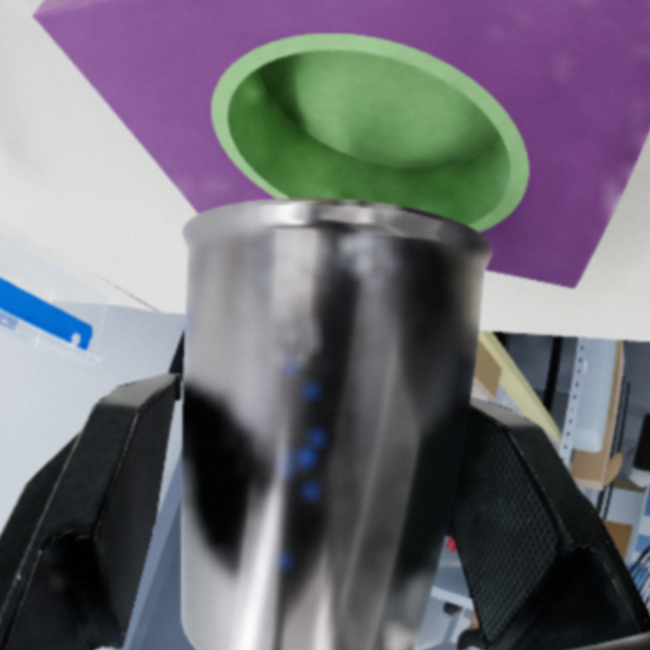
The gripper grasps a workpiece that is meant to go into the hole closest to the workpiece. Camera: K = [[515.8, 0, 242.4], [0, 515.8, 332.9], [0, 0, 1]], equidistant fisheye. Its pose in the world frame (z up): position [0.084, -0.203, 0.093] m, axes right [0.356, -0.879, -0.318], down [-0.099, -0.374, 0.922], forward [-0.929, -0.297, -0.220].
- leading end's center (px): (337, 246)
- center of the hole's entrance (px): (365, 158)
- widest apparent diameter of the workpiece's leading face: 311 px
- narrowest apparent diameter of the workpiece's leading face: 75 px
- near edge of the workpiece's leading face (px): (359, 199)
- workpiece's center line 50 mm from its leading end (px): (315, 504)
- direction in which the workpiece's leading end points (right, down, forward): [0.08, -1.00, 0.05]
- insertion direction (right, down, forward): [0.32, -0.92, 0.22]
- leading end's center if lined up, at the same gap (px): (340, 245)
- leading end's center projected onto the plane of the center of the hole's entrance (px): (361, 160)
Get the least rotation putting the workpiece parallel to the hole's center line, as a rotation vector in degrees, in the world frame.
[-17, 5, 0]
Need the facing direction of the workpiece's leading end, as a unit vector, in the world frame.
[0.08, 0.28, -0.95]
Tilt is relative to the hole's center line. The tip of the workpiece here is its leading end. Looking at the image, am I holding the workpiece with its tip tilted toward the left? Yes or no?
Yes
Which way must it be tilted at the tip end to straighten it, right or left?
right
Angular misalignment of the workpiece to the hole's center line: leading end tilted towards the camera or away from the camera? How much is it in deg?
towards, 12°
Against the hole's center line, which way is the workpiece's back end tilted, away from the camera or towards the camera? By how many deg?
away, 12°
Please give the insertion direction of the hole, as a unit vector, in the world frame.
[0.00, 0.00, -1.00]
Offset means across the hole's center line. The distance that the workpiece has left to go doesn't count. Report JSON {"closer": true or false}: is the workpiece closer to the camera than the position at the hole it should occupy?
{"closer": false}
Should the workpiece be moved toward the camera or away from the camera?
toward the camera
